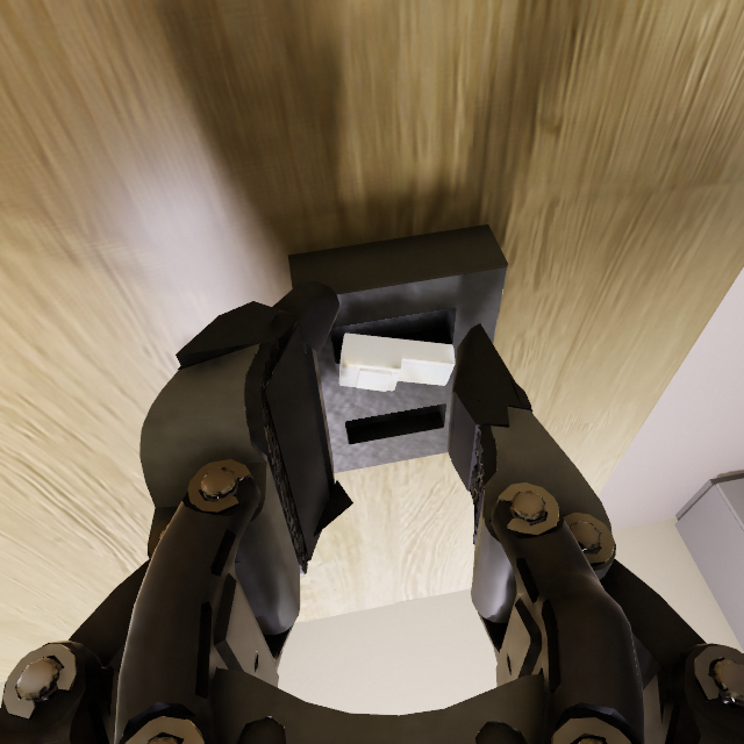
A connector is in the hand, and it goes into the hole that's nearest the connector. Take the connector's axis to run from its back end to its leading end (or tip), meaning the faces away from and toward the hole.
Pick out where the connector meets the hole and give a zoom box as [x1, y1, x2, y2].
[250, 200, 520, 470]
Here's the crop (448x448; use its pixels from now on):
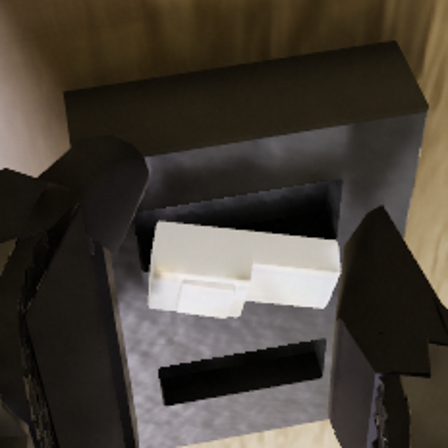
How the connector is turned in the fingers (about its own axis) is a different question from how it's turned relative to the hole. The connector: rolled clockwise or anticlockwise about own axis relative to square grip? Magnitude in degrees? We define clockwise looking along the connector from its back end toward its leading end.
clockwise, 12.0 degrees
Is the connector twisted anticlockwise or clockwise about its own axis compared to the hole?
clockwise
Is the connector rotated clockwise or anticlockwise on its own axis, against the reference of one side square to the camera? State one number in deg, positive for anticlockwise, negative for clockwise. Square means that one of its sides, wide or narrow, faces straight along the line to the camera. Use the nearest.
-11.1
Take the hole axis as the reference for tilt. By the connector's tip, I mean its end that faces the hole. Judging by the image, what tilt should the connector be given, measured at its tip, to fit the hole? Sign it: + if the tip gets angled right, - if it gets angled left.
-10.9°
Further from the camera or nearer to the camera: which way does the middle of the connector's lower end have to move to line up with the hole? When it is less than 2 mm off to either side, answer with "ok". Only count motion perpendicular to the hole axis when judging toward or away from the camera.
ok
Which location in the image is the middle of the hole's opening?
(239, 226)
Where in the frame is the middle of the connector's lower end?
(242, 249)
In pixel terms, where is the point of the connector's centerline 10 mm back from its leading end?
(243, 305)
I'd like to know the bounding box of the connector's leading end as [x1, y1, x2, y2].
[150, 219, 338, 277]
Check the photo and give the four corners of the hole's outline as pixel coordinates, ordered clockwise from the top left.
(132, 213), (343, 178), (336, 239), (142, 272)
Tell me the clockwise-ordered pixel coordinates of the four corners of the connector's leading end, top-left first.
(157, 219), (338, 238), (322, 277), (150, 259)
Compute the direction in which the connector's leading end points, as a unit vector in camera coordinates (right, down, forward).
[0.01, -0.79, 0.61]
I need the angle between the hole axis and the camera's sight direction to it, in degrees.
49.3 degrees
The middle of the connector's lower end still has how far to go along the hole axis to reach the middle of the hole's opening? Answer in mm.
4 mm
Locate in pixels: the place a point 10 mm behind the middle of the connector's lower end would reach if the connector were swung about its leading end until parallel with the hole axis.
(257, 303)
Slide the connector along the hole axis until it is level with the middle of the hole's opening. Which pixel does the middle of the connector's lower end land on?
(237, 230)
